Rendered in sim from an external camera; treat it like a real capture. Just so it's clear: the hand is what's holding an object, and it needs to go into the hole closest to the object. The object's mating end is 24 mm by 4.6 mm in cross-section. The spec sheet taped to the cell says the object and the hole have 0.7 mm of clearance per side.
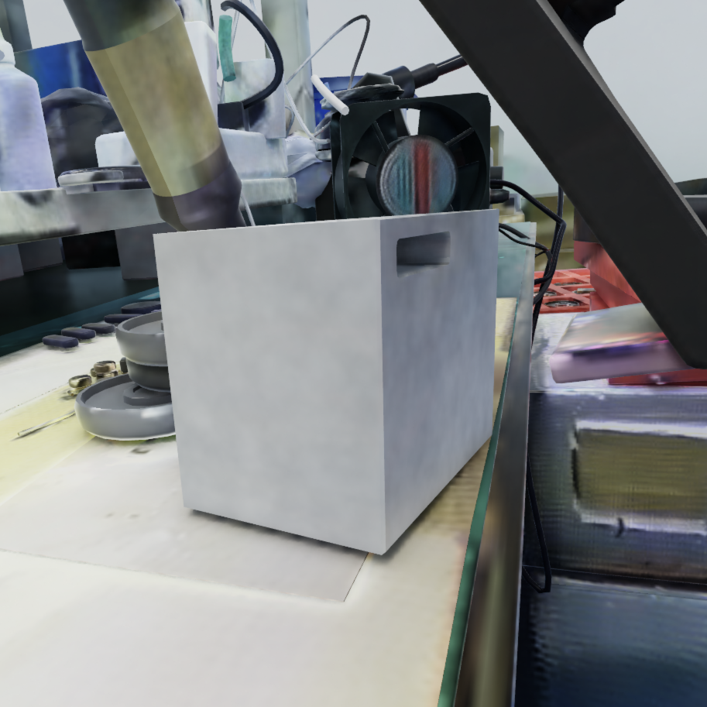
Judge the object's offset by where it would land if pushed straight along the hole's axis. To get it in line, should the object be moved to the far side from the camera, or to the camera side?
To the camera side, 7.1 mm.
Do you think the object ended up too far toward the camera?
No
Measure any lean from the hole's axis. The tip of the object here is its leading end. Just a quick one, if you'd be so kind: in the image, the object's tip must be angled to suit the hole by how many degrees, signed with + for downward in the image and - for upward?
-12°
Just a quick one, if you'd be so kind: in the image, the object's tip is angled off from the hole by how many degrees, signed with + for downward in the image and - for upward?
+12°
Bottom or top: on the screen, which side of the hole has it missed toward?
bottom
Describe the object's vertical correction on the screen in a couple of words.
Move it up
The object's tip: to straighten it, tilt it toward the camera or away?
Toward, by 2°.
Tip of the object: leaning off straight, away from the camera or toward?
Away
